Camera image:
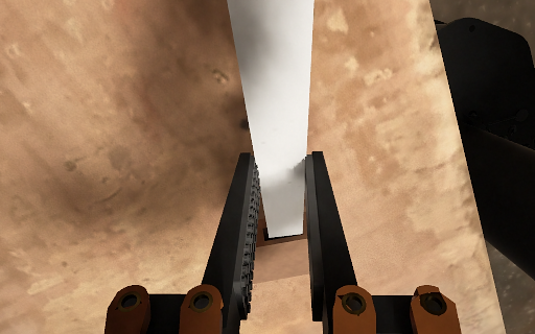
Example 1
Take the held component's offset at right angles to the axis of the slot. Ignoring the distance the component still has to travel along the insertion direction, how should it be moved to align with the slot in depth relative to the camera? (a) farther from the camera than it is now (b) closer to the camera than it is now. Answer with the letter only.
a

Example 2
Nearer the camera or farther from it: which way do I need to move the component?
Farther from it.

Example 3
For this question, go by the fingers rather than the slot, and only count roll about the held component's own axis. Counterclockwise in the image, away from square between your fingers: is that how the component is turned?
Yes

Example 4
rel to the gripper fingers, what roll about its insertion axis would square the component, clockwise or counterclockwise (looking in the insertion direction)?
clockwise

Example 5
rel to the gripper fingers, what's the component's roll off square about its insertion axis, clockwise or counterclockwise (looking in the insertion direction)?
counterclockwise

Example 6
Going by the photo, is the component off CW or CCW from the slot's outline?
It's off 4° CW.

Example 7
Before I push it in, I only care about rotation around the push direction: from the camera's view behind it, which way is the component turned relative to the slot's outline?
Clockwise

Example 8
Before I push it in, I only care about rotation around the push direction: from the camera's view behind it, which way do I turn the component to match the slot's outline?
Counterclockwise

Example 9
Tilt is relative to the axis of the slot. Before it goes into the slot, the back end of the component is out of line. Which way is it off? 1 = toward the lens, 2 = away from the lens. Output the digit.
1

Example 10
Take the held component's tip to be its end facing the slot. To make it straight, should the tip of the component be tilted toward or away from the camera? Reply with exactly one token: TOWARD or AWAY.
TOWARD

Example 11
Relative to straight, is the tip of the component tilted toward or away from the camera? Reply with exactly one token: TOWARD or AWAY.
AWAY

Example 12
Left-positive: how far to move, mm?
1.5 mm
